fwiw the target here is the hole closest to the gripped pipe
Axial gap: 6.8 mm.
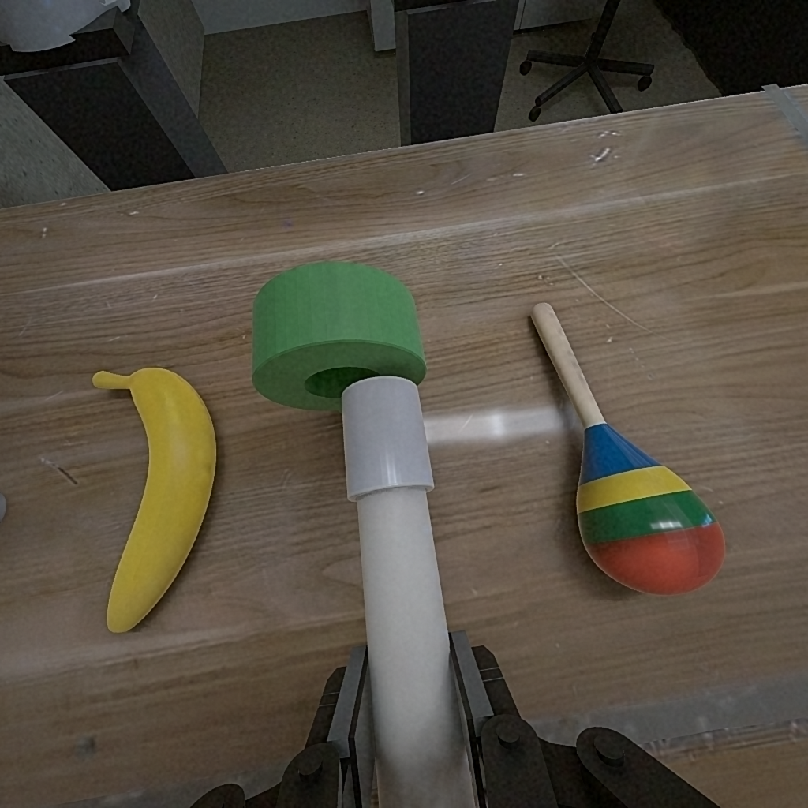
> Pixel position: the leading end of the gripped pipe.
(380, 394)
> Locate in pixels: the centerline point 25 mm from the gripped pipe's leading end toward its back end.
(386, 448)
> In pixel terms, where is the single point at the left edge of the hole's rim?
(304, 388)
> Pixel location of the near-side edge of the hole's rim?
(340, 367)
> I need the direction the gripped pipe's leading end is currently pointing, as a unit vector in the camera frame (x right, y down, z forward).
[-0.13, -0.91, 0.40]
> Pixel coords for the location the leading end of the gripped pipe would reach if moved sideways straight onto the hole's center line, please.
(345, 398)
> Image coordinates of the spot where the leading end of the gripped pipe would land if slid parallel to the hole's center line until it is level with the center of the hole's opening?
(378, 380)
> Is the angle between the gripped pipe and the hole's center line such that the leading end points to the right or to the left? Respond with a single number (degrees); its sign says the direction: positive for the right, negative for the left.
1
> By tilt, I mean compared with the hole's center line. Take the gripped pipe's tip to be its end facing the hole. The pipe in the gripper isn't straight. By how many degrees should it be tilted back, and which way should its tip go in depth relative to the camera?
5°, tip toward the camera
